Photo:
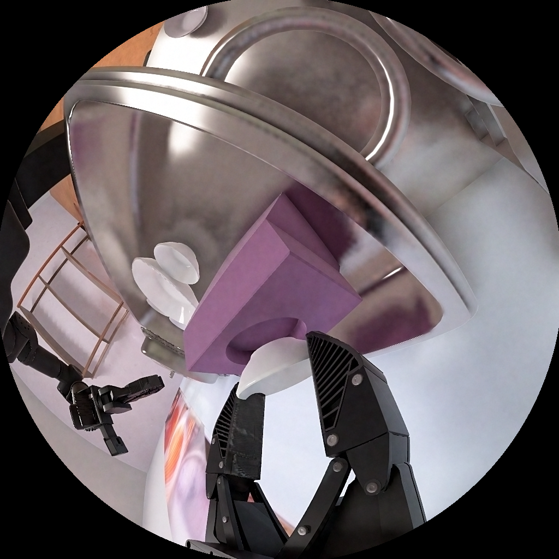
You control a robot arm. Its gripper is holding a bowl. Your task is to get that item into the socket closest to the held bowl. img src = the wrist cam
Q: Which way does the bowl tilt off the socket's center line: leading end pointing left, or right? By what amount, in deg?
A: 2° left
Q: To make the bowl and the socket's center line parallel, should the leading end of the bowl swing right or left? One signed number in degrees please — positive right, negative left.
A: 2
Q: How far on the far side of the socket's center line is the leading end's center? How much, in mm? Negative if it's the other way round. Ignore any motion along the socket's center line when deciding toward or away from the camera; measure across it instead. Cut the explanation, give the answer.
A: -1
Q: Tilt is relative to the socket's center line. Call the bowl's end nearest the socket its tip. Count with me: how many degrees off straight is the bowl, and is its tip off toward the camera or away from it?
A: 5 degrees, toward the camera.
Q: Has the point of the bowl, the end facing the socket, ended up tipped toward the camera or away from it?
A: Toward the camera
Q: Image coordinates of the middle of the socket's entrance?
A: (267, 344)
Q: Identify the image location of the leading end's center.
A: (273, 350)
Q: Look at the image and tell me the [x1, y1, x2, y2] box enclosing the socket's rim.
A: [225, 317, 306, 365]
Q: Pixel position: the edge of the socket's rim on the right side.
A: (306, 328)
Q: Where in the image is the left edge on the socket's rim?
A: (228, 358)
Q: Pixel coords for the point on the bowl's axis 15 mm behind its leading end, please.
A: (282, 368)
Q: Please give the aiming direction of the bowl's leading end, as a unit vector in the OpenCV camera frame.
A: [-0.40, -0.68, 0.61]
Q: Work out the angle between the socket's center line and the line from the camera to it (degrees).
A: 63
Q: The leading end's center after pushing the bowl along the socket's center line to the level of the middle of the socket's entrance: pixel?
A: (270, 343)
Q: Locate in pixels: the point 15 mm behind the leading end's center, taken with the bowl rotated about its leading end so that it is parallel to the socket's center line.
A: (281, 368)
